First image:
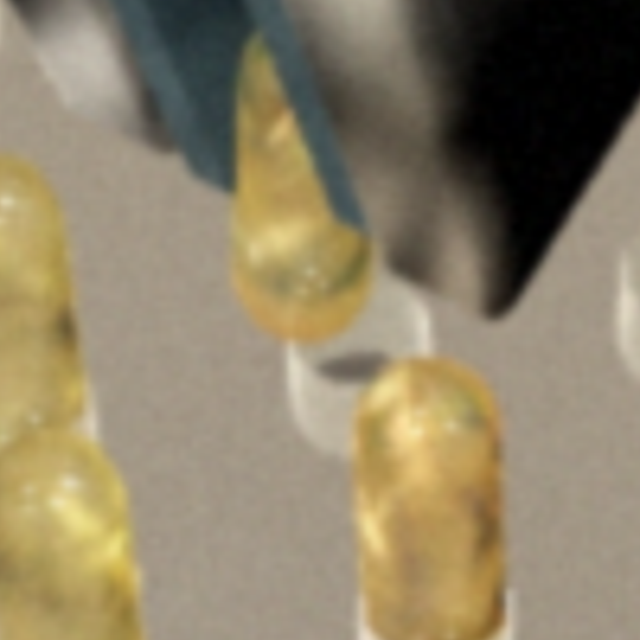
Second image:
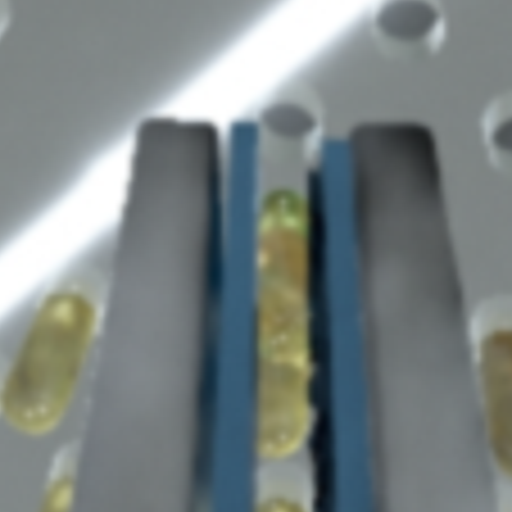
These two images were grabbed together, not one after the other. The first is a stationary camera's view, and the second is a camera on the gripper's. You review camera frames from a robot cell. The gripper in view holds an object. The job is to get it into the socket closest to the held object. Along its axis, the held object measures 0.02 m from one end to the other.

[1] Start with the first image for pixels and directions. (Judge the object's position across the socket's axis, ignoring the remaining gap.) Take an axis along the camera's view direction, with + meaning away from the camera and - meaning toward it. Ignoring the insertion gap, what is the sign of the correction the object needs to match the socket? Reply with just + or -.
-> +
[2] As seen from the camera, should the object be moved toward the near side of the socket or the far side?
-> far
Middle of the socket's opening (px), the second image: (285, 134)
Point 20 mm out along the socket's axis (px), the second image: (265, 252)
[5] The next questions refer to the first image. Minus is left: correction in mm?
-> 2.4 mm
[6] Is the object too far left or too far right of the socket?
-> left
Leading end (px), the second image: (282, 205)
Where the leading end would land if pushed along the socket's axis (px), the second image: (287, 176)
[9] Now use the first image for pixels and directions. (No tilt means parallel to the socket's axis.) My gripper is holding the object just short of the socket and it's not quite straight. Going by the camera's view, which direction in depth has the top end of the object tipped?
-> Toward the camera
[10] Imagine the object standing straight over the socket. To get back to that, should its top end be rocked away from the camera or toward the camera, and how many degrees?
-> Away from the camera, 3 degrees.
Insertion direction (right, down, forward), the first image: [0.05, 0.68, 0.73]
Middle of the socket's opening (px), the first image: (358, 328)
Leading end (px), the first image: (303, 316)
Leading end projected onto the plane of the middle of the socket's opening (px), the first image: (309, 394)
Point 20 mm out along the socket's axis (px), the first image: (338, 17)
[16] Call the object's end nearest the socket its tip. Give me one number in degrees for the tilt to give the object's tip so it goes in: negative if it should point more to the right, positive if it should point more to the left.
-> -3°
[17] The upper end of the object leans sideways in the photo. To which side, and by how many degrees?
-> Right, 3°
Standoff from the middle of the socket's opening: 5.4 mm
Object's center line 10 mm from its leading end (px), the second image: (282, 270)
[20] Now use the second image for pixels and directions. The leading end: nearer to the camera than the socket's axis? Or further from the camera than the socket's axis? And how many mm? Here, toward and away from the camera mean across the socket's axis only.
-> Further, 4.2 mm
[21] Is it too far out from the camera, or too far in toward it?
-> Too far out from the camera, 4.2 mm.
